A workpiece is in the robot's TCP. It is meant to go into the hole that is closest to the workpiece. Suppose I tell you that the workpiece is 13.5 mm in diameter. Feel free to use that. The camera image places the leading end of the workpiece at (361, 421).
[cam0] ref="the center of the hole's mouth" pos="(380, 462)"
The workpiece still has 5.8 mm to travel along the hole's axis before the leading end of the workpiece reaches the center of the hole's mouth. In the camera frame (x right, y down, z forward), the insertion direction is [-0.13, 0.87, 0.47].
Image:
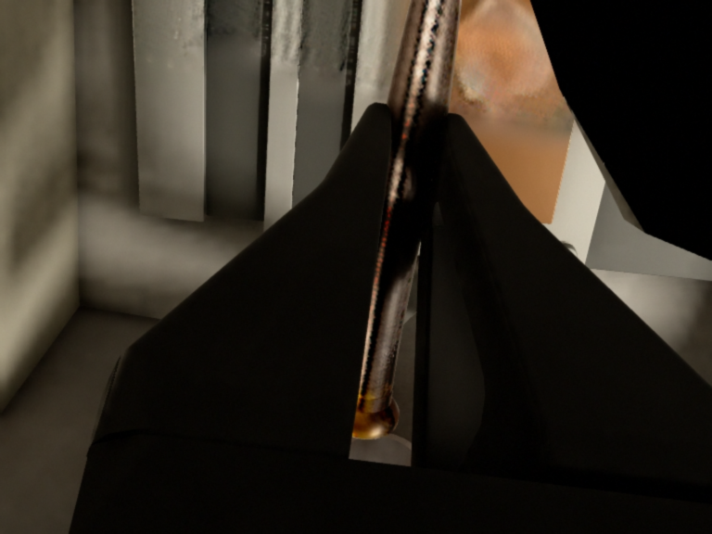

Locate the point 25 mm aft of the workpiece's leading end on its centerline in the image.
(381, 310)

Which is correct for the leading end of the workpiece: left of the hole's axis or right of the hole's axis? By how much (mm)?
5.0 mm left

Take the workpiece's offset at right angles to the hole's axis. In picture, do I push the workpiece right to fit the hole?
Yes

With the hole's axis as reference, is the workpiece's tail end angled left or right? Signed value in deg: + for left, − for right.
0

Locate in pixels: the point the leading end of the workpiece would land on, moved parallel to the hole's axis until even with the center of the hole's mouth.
(357, 444)

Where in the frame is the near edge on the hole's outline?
(376, 489)

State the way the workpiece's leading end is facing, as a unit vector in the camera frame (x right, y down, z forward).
[-0.14, 0.87, 0.47]

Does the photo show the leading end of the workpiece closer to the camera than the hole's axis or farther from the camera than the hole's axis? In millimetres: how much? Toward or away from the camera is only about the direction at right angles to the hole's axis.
3.7 mm farther

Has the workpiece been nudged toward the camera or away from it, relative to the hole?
Away from it

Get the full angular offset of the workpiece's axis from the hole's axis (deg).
0
